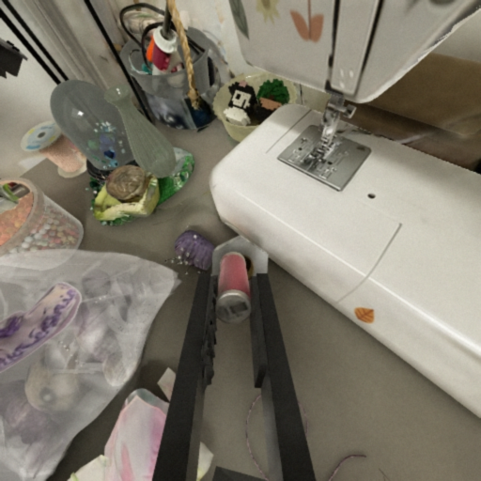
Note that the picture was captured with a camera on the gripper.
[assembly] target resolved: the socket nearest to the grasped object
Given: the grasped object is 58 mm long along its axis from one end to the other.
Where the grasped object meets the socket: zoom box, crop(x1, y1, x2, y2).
crop(180, 240, 290, 350)
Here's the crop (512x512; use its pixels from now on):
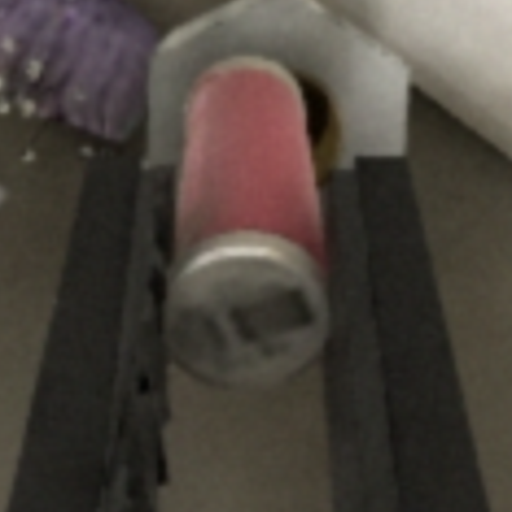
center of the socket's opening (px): (277, 136)
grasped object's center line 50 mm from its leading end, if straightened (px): (241, 190)

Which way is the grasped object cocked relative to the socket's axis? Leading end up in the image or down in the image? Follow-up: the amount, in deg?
up, 15°

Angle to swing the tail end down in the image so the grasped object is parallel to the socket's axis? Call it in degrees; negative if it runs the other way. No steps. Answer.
-15

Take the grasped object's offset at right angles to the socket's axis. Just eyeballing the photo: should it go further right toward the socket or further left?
It should go further right.

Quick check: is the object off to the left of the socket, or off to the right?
It's off to the left.

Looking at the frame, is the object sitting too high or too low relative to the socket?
Too high
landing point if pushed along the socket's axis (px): (244, 106)

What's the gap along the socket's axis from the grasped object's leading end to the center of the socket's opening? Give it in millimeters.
Can't tell exactly from nearly end-on: roughly 0 to 9 mm. A look from the side would help.
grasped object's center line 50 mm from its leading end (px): (246, 285)
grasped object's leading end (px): (244, 110)
